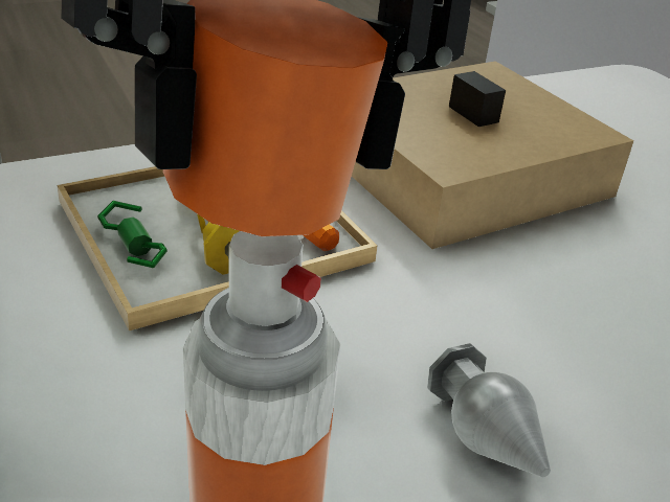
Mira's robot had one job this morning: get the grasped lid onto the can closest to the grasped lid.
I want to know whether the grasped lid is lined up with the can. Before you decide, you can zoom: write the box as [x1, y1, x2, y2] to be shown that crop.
[80, 0, 490, 410]
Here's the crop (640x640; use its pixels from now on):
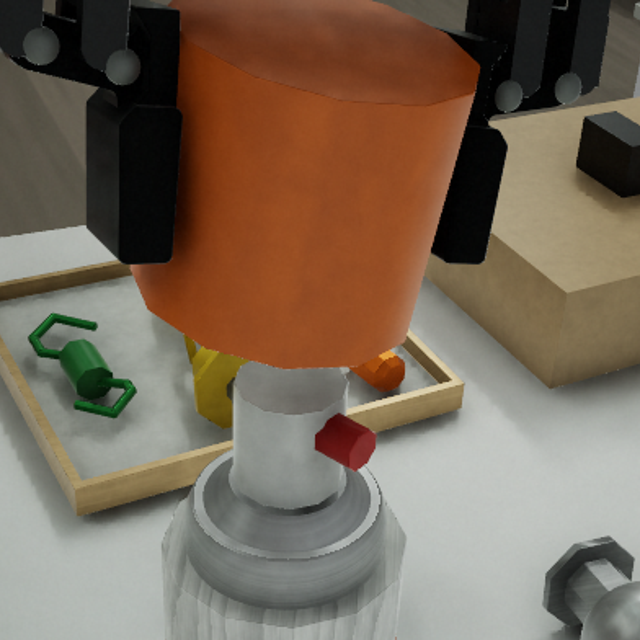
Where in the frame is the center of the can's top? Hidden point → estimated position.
(291, 381)
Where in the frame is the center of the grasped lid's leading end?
(275, 288)
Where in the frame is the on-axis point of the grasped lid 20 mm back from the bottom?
(299, 170)
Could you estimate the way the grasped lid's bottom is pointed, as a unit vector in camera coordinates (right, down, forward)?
[-0.23, 0.80, 0.55]
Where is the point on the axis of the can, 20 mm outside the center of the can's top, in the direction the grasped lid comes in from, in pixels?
(294, 273)
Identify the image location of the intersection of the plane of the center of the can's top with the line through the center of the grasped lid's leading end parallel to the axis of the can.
(272, 386)
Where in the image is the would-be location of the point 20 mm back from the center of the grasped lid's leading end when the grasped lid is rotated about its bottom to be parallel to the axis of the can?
(277, 167)
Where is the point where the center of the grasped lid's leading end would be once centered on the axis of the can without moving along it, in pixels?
(294, 284)
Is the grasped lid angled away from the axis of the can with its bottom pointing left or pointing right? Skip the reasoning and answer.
Left
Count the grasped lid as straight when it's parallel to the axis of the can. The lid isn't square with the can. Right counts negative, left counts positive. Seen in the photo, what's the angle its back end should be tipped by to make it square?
9°
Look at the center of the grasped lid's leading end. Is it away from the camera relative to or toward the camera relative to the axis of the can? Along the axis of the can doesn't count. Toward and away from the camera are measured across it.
Toward
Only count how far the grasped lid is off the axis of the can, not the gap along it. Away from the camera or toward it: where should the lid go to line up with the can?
Away from it
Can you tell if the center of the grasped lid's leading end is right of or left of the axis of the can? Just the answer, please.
Left
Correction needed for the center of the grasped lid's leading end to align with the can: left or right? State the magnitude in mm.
2.9 mm right
